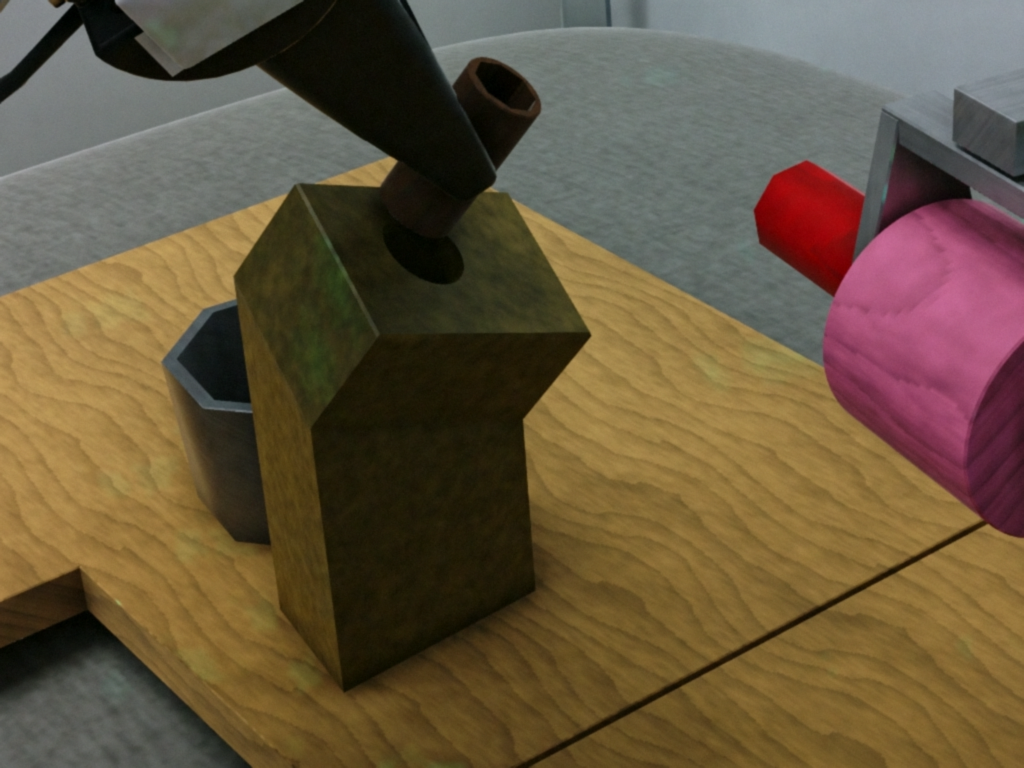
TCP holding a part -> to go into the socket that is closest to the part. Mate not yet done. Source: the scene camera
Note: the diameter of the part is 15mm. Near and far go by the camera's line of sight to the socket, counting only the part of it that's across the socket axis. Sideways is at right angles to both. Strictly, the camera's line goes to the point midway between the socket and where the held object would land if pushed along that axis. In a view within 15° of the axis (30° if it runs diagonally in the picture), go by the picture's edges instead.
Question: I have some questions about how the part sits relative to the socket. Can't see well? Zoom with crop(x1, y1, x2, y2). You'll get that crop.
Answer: crop(260, 60, 580, 380)
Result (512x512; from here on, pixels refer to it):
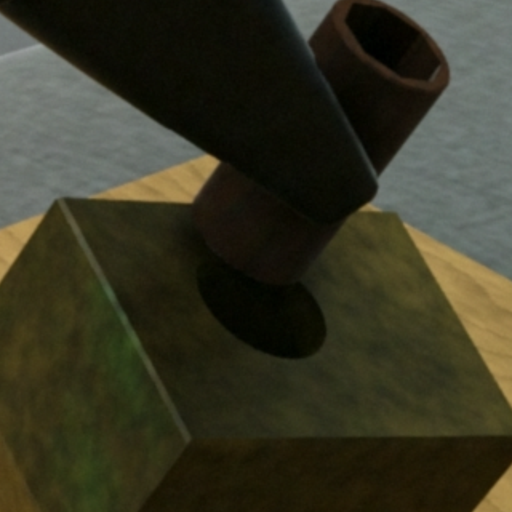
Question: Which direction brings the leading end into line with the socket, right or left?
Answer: Right
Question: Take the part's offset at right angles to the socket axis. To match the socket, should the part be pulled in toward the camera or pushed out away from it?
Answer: Pulled in
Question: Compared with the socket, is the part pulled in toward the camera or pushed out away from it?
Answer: Pushed out
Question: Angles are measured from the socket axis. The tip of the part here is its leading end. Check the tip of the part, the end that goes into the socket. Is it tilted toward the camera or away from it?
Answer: Toward the camera
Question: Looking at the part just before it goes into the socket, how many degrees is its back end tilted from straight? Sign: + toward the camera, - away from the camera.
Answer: -3.7°
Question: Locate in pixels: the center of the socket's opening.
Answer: (261, 302)
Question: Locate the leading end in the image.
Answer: (248, 237)
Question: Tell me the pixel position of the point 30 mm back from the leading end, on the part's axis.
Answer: (393, 42)
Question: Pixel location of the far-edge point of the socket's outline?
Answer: (285, 269)
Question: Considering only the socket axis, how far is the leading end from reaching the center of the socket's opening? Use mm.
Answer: 2 mm
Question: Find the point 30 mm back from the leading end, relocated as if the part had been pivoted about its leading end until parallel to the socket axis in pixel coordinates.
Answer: (385, 47)
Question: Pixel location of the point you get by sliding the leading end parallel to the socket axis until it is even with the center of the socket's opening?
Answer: (238, 251)
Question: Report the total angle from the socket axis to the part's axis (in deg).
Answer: 3.7°
